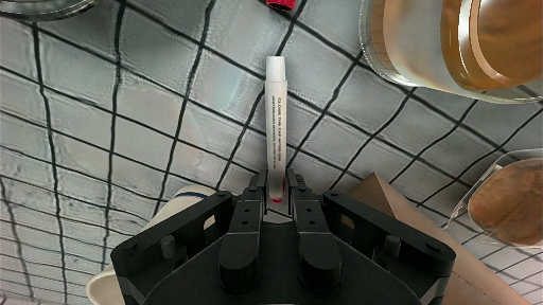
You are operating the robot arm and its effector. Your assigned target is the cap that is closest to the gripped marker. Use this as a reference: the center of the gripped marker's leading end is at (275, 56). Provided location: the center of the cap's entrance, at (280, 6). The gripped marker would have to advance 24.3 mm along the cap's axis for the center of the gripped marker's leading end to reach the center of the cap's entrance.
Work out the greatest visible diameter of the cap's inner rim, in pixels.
24

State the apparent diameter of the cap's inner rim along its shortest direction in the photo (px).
5

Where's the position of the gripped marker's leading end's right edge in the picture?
(284, 56)

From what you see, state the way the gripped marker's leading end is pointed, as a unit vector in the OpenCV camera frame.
[-0.02, -0.87, -0.49]

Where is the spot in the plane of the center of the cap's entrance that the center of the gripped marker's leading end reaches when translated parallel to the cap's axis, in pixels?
(284, 7)

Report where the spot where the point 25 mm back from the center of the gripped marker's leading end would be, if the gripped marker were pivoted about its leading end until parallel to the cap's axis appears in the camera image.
(268, 96)

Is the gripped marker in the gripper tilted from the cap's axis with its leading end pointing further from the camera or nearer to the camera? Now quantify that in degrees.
0°

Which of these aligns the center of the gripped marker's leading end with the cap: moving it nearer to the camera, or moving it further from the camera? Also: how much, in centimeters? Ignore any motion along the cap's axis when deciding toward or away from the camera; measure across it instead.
Hard to tell from this view: somewhere between 1.0 cm nearer and 0.2 cm further. A closer look or another angle would help.

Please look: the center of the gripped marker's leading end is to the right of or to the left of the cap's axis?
Right

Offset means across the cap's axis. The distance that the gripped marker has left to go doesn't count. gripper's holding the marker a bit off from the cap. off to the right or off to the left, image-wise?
to the right

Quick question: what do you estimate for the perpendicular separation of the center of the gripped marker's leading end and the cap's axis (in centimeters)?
0.2
